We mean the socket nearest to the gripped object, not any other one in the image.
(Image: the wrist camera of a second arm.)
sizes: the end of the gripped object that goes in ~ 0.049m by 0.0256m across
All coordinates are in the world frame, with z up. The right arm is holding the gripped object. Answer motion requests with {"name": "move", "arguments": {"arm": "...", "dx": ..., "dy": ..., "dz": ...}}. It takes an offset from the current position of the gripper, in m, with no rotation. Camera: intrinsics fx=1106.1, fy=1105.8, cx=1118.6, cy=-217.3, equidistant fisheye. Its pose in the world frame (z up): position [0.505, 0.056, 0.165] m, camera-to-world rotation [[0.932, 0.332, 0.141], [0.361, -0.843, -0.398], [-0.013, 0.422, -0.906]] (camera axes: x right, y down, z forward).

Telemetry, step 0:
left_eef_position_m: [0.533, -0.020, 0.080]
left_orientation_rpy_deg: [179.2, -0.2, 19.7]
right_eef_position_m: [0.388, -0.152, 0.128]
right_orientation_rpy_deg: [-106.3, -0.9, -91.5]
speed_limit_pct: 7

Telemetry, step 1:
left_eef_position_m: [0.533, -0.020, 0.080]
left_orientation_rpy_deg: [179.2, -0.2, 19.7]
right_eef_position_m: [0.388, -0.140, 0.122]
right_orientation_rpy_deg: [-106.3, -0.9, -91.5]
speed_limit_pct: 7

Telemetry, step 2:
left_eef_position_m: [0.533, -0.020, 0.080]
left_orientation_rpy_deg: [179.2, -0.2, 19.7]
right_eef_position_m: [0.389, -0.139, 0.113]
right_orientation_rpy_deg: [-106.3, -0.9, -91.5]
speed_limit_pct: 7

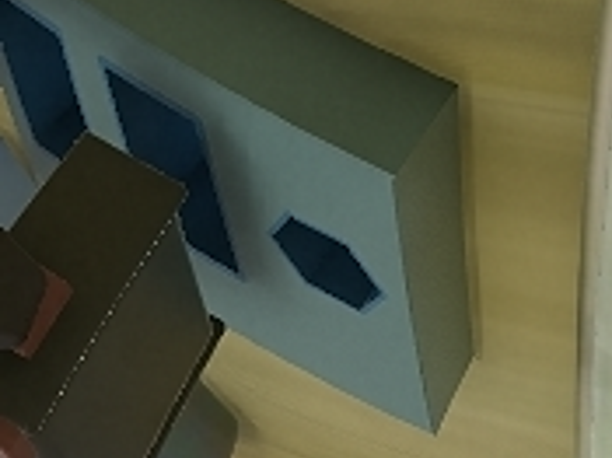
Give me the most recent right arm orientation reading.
[-106.3, -0.9, -91.5]
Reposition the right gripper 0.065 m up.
{"name": "move", "arguments": {"arm": "right", "dx": 0.000, "dy": 0.000, "dz": 0.065}}
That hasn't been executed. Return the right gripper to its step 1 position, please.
{"name": "move", "arguments": {"arm": "right", "dx": -0.001, "dy": -0.001, "dz": 0.009}}
